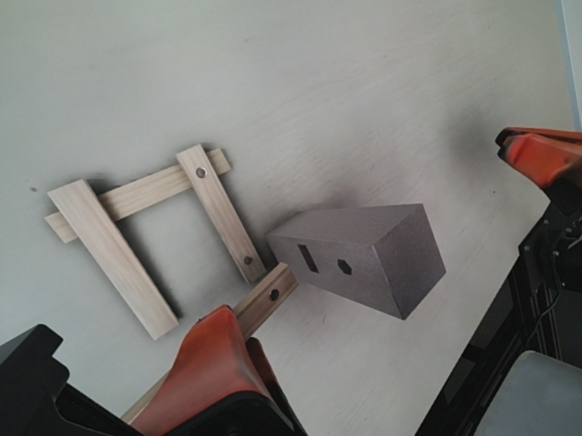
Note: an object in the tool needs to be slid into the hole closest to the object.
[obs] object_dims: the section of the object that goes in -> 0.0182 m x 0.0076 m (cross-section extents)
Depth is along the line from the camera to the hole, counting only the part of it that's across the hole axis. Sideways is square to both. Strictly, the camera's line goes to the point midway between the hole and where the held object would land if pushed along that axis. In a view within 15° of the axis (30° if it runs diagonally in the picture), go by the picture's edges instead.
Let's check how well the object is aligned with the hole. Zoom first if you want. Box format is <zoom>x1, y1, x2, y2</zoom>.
<zoom>180, 210, 340, 370</zoom>
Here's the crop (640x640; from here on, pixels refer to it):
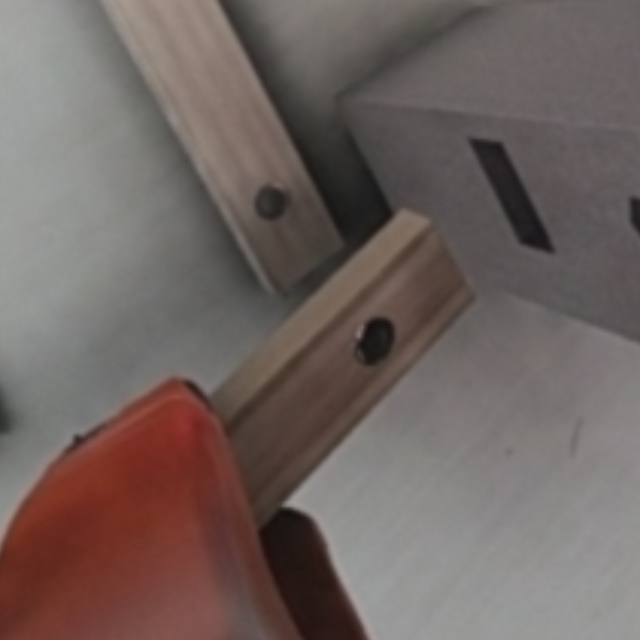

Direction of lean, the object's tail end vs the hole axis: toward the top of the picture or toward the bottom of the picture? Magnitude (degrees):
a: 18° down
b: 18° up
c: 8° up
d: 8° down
d

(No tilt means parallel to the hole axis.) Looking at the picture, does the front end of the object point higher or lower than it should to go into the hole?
higher

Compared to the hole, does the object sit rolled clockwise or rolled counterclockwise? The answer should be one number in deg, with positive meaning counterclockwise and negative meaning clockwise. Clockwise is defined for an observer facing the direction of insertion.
-11

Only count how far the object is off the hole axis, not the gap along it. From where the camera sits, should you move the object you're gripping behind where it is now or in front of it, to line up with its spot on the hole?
In front

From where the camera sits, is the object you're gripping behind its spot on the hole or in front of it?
Behind
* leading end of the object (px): (440, 253)
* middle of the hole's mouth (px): (511, 195)
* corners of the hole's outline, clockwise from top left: (466, 137), (502, 142), (557, 255), (519, 243)
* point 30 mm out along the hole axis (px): (367, 303)
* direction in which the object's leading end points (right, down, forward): [0.67, -0.59, 0.44]
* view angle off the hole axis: 66°
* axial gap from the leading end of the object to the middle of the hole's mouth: 15 mm
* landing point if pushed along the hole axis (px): (508, 202)
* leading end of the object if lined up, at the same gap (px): (443, 246)
